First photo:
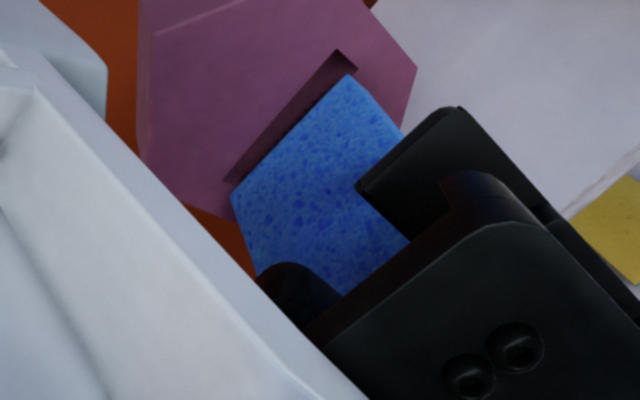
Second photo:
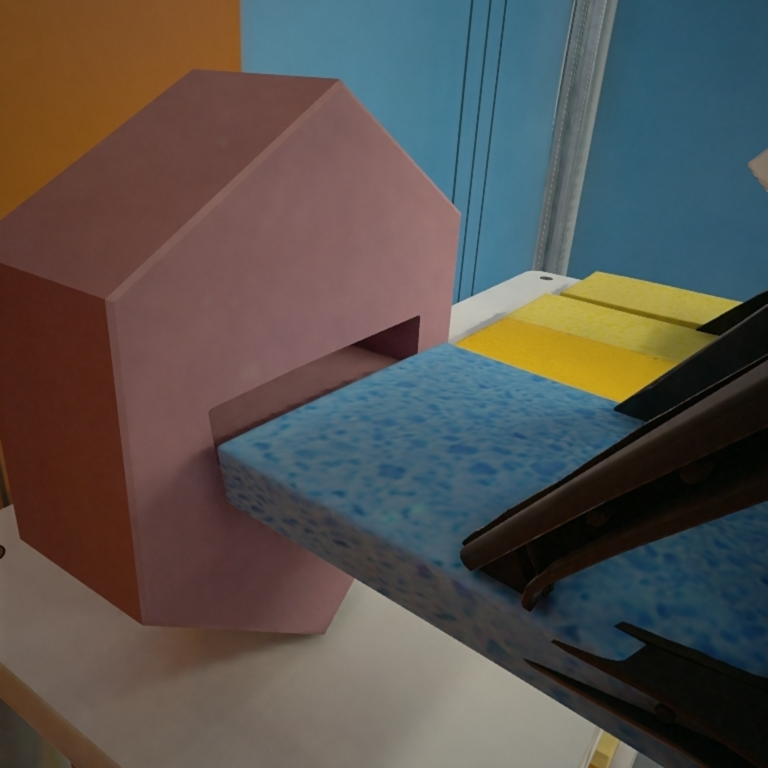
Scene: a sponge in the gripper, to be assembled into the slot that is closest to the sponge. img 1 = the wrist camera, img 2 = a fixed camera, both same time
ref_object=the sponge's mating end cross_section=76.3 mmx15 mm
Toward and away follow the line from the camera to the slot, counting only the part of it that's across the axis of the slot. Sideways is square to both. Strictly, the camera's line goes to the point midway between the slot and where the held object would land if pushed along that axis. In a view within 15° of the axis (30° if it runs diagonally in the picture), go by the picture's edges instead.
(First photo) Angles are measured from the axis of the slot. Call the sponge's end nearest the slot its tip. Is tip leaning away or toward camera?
toward
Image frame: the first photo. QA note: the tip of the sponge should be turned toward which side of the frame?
Left
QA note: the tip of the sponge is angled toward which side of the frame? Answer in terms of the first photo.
Right
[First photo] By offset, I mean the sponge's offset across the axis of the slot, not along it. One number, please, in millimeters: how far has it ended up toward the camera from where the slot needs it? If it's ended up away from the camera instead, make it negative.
-4.8 mm
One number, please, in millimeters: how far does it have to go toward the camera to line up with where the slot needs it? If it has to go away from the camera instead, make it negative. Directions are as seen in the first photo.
+4.8 mm
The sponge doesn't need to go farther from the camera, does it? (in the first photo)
No, it doesn't.
